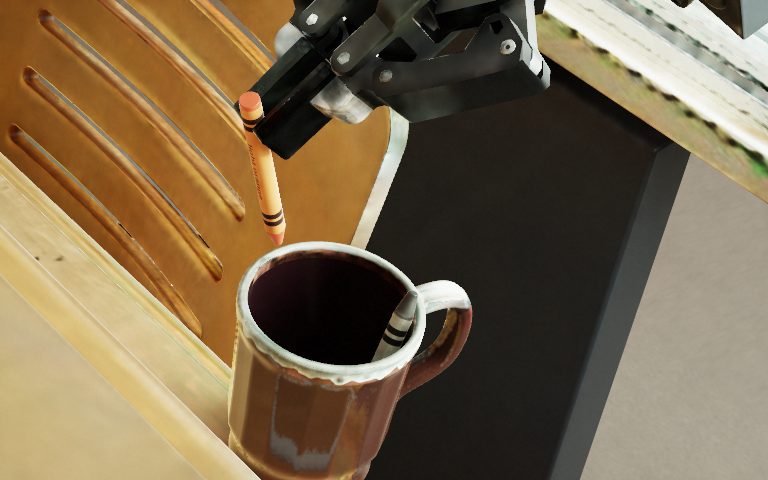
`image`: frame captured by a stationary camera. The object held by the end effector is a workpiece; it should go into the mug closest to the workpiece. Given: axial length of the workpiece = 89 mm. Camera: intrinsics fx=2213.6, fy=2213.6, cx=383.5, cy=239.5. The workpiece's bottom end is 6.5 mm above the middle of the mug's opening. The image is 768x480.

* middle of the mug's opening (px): (332, 303)
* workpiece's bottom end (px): (278, 242)
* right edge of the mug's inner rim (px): (417, 320)
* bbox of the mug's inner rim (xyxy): [246, 245, 417, 364]
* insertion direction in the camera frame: [-0.17, 0.74, 0.65]
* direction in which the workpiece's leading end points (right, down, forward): [0.08, 0.58, 0.81]
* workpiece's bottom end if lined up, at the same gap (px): (335, 290)
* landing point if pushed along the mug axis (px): (276, 254)
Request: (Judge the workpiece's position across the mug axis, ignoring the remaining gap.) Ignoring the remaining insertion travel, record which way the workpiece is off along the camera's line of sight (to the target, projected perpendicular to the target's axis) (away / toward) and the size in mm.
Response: Away, 21.4 mm
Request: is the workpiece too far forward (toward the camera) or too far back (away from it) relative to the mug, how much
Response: too far back, 21.4 mm
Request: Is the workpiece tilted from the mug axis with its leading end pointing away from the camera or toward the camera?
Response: away
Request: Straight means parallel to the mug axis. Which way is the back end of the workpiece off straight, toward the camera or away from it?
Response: Toward the camera, by 15°.
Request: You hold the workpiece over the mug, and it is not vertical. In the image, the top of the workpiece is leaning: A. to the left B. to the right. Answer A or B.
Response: A
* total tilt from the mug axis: 19°
